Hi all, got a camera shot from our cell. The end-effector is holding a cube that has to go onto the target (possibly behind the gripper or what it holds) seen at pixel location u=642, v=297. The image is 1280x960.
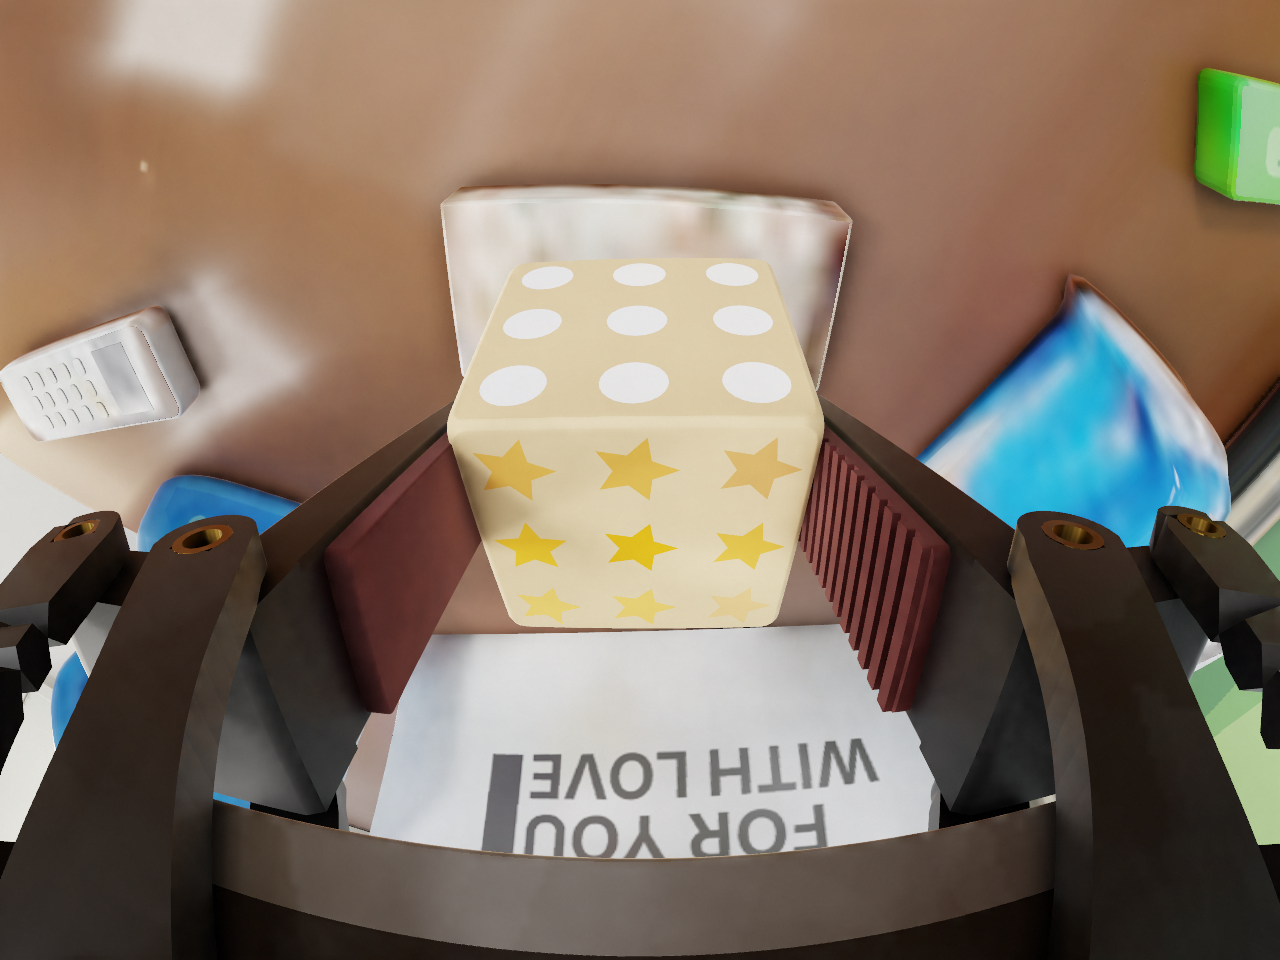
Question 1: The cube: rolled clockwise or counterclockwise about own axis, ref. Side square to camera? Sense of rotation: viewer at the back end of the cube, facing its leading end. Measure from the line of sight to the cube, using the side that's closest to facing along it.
Counterclockwise
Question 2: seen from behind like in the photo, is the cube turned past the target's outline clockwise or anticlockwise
anticlockwise
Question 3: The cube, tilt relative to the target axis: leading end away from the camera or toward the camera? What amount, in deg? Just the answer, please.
Toward, 4 degrees
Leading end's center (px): (643, 362)
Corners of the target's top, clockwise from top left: (438, 202), (854, 218), (818, 393), (460, 379)
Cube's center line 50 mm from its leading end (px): (639, 521)
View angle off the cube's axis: 34 degrees
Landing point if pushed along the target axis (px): (646, 299)
